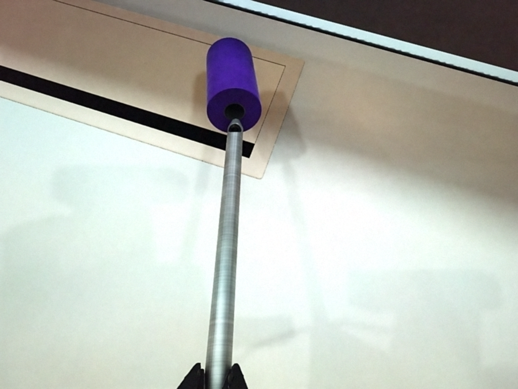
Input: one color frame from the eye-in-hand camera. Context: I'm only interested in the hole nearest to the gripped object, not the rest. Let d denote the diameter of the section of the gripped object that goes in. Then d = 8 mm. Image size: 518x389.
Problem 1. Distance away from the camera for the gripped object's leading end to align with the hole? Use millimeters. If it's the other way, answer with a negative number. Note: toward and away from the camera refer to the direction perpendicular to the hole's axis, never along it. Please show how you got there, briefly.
Leading end at (235, 121), hole at (234, 112)
Gap along the axis ≈ 5.4 mm
Pushed straight in, it lands at (235, 115)
Its miss has a component of 3.6 px further from the camera
Scale that way ≈ 1.55 px/mm
Offset = 3.6 / 1.55 = 2.3 mm
So: -2.3
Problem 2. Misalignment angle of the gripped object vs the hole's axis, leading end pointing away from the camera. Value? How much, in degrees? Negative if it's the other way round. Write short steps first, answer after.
If it were straight, the gripped object would be seen about 37° from end-on
It's seen about 38° from end-on
Its back end leans 38 - 37 = 1° further from the camera, so its leading end points nearer to the camera
So: -1
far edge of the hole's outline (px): (235, 120)
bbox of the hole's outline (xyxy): [224, 103, 244, 120]
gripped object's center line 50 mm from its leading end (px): (230, 193)
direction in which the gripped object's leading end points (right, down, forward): [0.00, -0.76, 0.65]
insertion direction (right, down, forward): [-0.10, -0.75, 0.65]
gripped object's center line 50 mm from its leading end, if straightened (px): (242, 192)
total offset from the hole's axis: 2.4 mm
